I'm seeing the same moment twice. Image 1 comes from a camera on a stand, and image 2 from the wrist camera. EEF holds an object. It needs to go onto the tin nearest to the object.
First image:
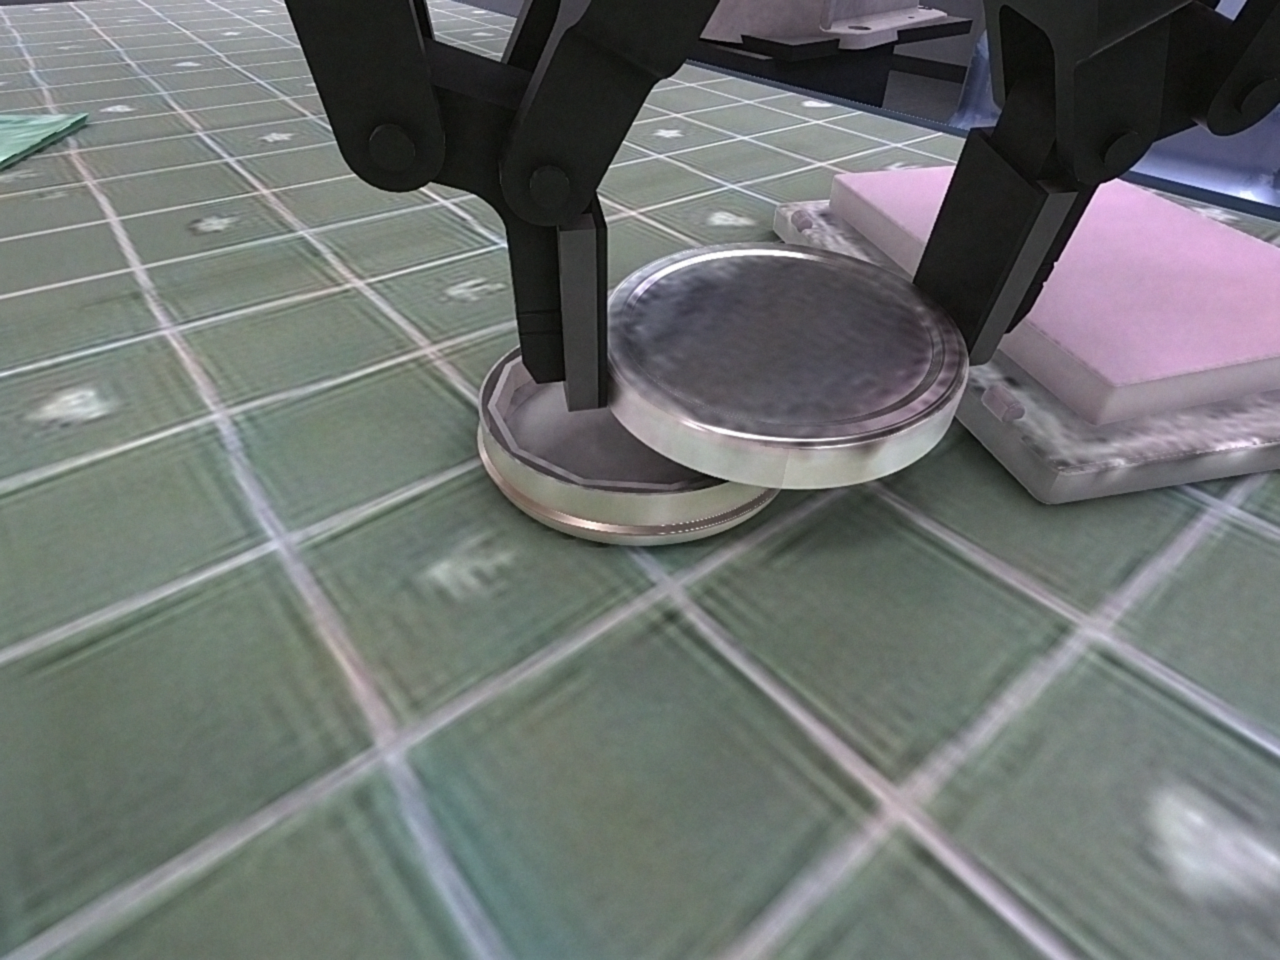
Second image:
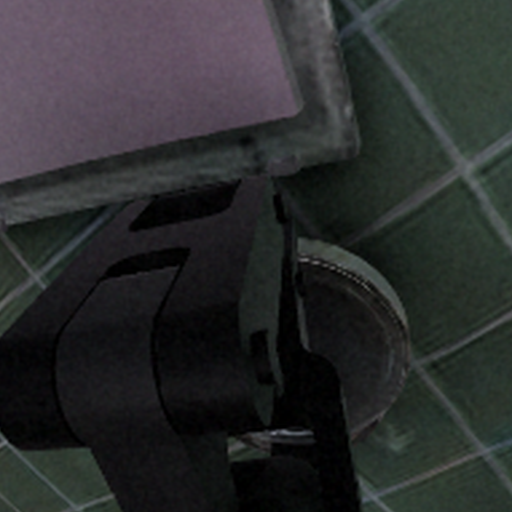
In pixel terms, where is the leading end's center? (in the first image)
[772, 365]
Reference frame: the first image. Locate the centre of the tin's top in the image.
[640, 390]
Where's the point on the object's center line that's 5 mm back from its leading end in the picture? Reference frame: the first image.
[775, 343]
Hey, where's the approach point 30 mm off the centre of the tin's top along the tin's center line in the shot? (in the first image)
[642, 244]
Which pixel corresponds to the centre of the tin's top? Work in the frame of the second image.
[288, 390]
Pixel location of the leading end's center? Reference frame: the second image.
[292, 342]
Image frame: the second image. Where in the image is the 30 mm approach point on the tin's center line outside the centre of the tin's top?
[269, 455]
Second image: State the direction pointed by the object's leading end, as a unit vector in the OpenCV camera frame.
[0.07, -0.40, 0.91]
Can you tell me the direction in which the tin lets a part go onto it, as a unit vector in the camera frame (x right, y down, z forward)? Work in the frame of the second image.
[0.15, -0.40, 0.91]
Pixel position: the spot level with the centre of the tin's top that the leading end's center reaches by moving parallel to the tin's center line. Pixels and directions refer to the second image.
[296, 327]
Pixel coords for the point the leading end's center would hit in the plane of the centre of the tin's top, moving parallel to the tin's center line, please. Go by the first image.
[766, 400]
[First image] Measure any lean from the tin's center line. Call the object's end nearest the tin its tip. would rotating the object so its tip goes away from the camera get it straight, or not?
no
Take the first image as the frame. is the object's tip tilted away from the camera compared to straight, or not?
yes
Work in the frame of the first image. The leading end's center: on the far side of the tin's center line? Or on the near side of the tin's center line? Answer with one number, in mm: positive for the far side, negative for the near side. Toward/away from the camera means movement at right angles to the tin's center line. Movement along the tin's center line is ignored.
-0.3
